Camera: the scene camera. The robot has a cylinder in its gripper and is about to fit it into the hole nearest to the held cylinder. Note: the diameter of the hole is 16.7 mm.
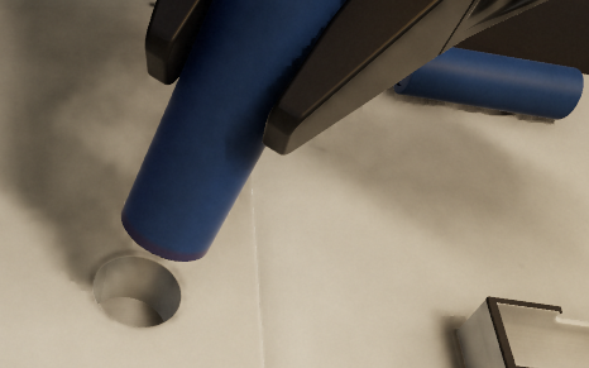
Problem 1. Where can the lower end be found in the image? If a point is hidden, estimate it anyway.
[164, 231]

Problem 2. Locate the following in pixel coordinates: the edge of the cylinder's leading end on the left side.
[120, 212]

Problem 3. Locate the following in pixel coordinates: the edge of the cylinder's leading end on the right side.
[208, 249]

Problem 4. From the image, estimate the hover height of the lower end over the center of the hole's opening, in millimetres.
19 mm

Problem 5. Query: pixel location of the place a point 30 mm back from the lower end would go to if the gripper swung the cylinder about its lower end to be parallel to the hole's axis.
[206, 86]

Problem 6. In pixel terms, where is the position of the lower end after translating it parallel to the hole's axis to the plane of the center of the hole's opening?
[145, 298]

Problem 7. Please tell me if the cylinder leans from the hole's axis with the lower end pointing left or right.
Left

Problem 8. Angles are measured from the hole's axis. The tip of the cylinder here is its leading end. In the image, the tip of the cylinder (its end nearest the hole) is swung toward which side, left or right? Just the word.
left

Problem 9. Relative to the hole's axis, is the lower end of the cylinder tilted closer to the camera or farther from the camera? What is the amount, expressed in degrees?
Closer, 13 degrees

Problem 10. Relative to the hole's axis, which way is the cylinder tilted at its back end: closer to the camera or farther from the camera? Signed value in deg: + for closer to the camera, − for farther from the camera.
-13

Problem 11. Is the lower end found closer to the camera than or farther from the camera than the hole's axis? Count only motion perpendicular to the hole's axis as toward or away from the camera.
Closer

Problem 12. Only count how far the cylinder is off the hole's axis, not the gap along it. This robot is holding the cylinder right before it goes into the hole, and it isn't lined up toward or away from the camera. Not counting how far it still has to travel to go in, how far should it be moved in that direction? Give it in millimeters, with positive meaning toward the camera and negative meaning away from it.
-1 mm
